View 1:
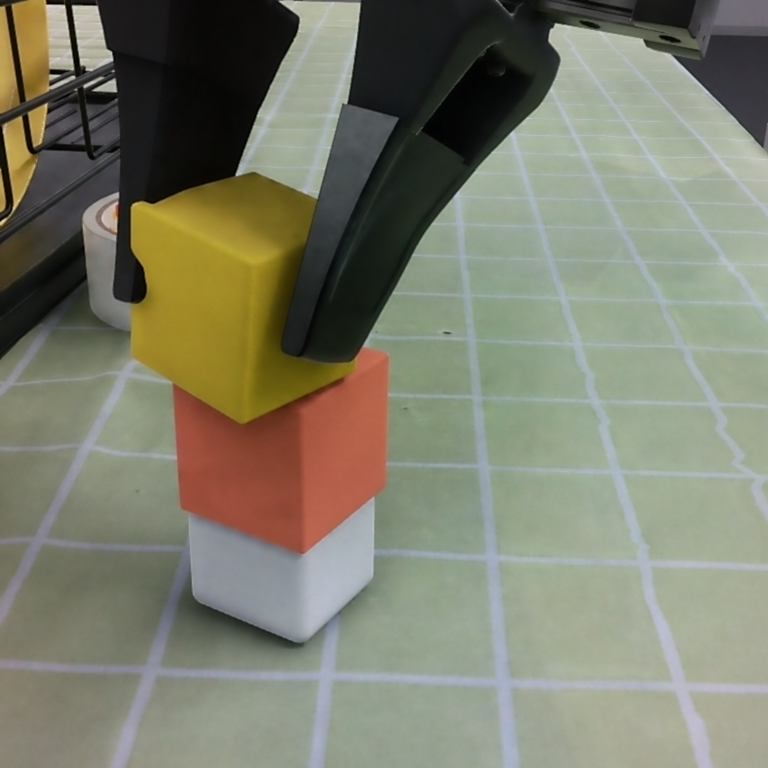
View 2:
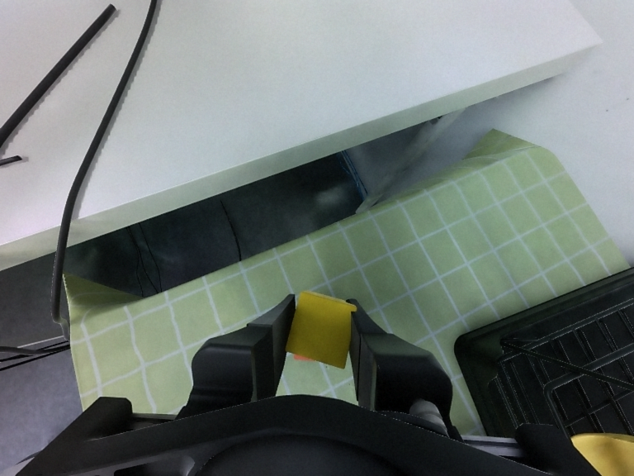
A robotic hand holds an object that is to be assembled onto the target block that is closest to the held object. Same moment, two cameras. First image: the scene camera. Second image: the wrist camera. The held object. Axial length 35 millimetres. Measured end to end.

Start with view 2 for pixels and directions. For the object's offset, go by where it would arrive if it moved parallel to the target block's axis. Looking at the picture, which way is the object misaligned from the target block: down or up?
Up
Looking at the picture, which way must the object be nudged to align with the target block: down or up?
Down
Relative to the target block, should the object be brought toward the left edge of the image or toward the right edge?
It should be brought toward the left edge.
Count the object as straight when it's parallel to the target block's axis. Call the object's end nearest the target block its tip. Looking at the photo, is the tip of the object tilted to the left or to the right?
To the right.
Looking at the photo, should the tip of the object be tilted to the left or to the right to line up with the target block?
To the left.
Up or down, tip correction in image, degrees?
Up 2°
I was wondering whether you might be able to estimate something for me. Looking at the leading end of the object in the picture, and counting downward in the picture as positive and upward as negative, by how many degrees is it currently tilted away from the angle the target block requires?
+2°
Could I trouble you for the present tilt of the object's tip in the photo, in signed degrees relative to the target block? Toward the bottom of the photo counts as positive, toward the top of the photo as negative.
+2°
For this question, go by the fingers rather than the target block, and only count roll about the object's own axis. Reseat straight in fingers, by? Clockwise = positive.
-12°
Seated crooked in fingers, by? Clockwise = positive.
+12°
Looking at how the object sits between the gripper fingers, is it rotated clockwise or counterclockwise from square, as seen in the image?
Clockwise
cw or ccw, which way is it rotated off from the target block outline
cw
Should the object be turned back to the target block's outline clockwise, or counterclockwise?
counterclockwise
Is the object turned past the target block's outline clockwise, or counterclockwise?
clockwise
